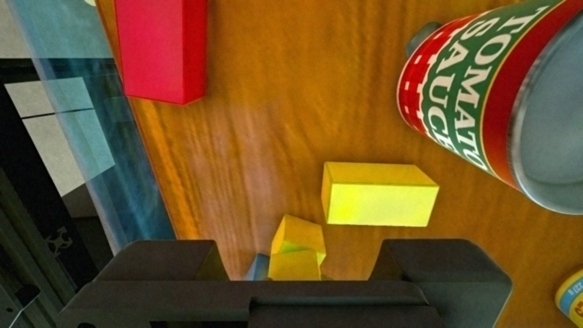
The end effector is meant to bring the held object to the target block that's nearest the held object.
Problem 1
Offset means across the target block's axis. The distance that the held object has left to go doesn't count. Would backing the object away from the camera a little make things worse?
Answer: Yes
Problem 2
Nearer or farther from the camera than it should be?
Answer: farther
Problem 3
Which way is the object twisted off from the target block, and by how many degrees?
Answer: Counterclockwise, 31°
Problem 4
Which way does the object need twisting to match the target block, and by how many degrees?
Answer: Clockwise, 31°
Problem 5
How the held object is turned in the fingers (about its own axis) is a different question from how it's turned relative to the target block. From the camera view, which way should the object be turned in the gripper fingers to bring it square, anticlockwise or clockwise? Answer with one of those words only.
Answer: clockwise
